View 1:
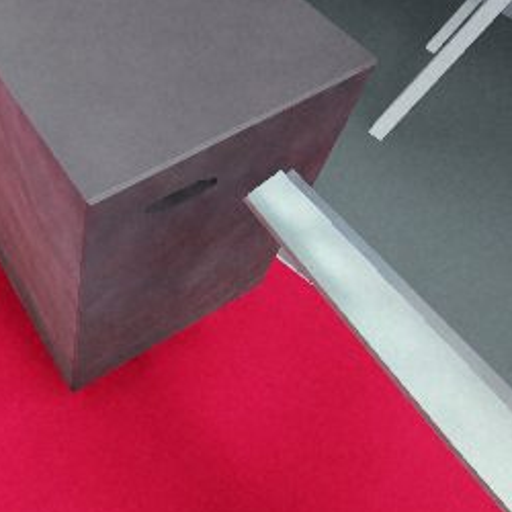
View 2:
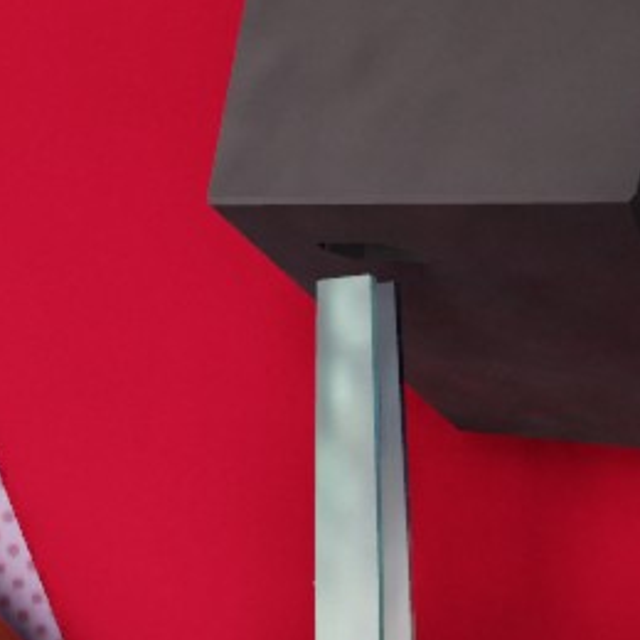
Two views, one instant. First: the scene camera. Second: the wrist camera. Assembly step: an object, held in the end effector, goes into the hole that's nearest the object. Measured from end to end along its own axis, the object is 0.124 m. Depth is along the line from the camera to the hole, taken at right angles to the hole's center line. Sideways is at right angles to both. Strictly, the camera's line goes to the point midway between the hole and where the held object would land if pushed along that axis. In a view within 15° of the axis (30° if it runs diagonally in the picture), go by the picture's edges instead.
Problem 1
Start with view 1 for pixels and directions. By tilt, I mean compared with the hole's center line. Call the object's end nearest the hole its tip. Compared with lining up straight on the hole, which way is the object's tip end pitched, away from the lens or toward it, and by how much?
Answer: Toward the lens, 16°
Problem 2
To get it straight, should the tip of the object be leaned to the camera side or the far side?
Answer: Lean it 16° to the far side.
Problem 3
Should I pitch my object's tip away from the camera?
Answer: Yes.
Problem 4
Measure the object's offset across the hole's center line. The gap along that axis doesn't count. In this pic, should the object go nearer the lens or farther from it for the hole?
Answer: Farther
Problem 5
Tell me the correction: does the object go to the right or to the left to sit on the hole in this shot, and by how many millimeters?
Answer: To the left, 7.6 millimeters
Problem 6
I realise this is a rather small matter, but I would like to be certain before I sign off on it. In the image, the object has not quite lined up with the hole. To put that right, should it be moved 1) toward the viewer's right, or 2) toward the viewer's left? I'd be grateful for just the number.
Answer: 2
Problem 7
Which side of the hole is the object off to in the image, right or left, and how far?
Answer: Right, 7.6 mm
